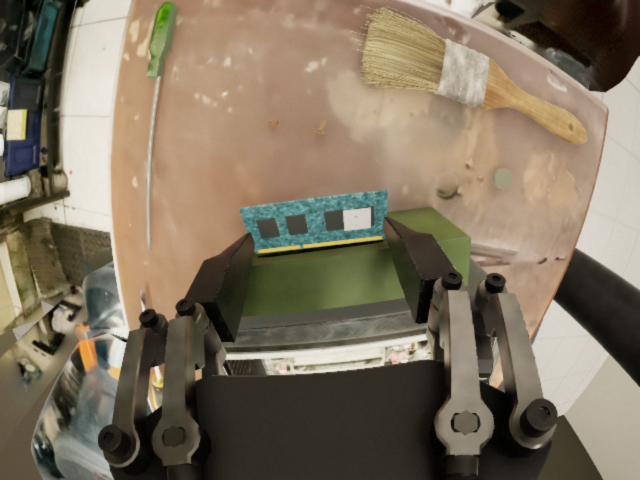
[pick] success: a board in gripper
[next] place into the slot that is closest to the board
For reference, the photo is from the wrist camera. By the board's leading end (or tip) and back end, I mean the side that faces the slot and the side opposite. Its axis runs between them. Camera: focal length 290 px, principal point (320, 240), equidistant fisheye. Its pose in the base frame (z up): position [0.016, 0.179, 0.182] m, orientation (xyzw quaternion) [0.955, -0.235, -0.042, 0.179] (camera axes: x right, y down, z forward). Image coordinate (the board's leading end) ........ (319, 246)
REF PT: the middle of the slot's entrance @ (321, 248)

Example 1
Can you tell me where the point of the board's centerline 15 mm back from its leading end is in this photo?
(316, 224)
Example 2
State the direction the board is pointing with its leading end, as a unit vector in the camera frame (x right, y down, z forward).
[0.12, 0.71, 0.69]
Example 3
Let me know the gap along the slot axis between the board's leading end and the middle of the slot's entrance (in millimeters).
1.7 mm
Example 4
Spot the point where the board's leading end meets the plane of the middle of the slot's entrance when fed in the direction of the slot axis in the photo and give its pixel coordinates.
(320, 249)
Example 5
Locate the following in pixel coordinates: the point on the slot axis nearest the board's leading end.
(321, 245)
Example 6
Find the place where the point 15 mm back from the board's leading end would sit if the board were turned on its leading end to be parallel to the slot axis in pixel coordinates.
(315, 218)
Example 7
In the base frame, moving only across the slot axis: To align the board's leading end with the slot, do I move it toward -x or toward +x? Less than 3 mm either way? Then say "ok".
ok
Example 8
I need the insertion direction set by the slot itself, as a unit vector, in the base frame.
[-0.33, -0.94, 0.00]
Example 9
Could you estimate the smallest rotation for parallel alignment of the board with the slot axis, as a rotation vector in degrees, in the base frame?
[-22, 8, 1]
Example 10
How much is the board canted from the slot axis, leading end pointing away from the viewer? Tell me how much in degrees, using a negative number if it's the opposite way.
+22.9
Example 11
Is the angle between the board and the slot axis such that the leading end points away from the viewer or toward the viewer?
away
